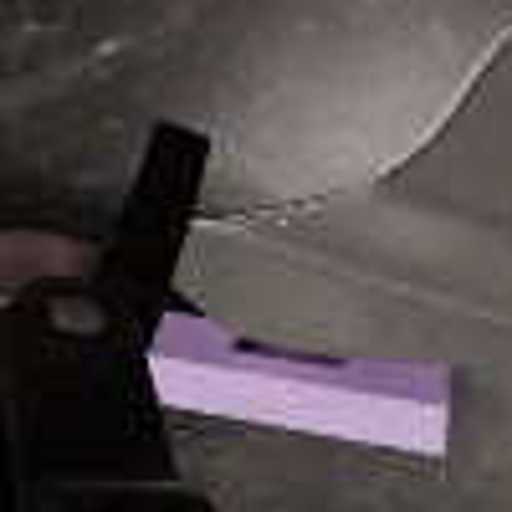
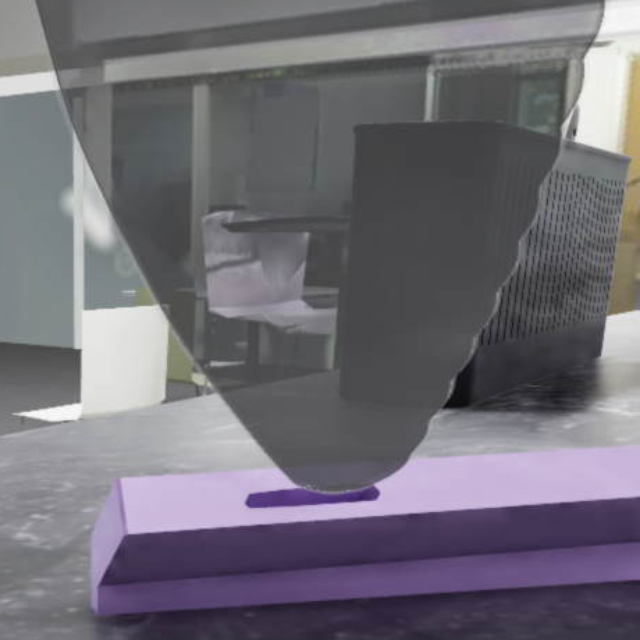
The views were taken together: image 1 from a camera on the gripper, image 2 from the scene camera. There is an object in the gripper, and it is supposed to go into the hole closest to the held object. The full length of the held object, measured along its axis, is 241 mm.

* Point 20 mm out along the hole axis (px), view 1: [279, 313]
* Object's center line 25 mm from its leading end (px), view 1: [285, 324]
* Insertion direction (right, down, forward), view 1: [0.05, 0.62, 0.78]
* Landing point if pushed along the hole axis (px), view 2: [342, 496]
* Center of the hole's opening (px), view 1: [288, 353]
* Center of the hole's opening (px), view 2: [312, 495]
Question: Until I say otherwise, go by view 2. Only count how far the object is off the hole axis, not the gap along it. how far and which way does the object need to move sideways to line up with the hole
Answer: 5.3 mm left
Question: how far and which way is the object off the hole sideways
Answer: 5.3 mm right
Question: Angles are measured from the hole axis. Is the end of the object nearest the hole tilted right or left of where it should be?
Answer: right
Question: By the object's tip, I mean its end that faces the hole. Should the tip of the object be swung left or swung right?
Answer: It should be swung left.
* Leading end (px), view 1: [262, 340]
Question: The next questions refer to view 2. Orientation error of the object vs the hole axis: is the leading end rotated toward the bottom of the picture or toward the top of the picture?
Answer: Down
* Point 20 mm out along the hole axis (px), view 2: [354, 449]
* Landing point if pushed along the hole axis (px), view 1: [264, 346]
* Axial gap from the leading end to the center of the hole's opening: 3.2 mm
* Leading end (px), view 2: [349, 490]
